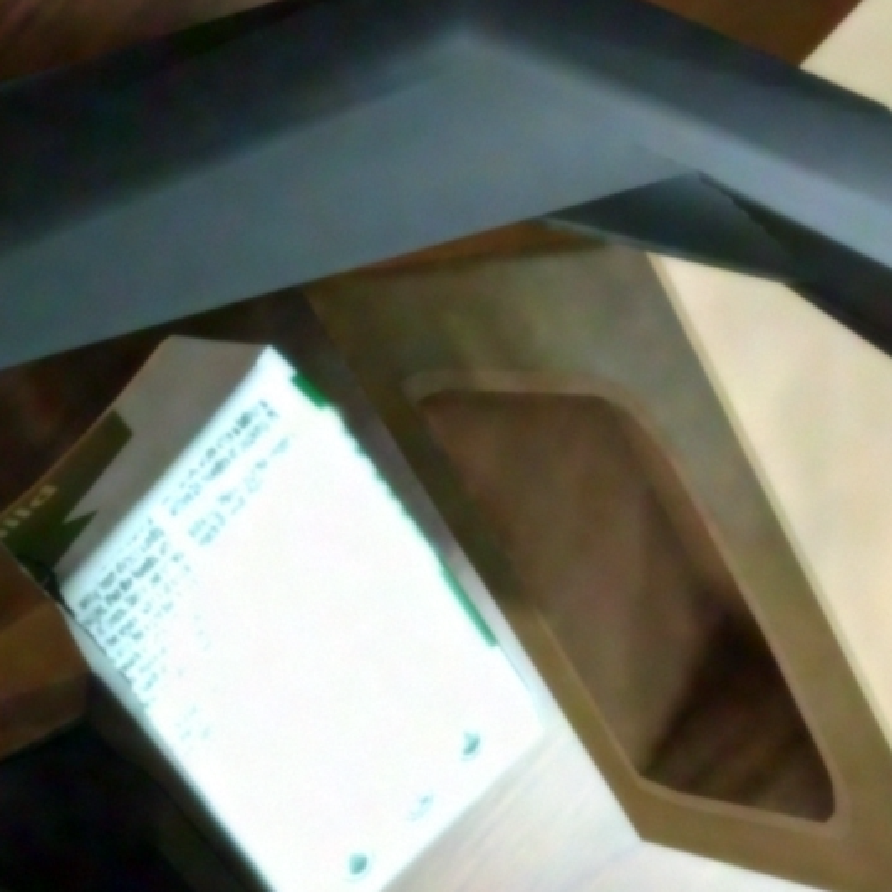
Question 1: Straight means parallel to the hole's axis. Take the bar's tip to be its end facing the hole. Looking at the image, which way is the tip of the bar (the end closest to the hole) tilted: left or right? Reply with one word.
right
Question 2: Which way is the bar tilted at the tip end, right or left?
Right
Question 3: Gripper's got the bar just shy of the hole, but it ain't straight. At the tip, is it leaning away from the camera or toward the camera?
Toward
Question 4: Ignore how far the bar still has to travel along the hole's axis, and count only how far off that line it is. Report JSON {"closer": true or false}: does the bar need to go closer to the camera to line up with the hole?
{"closer": true}
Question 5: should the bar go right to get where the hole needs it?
yes
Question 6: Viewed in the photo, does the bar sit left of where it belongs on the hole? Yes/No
Yes
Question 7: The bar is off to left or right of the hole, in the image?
Left
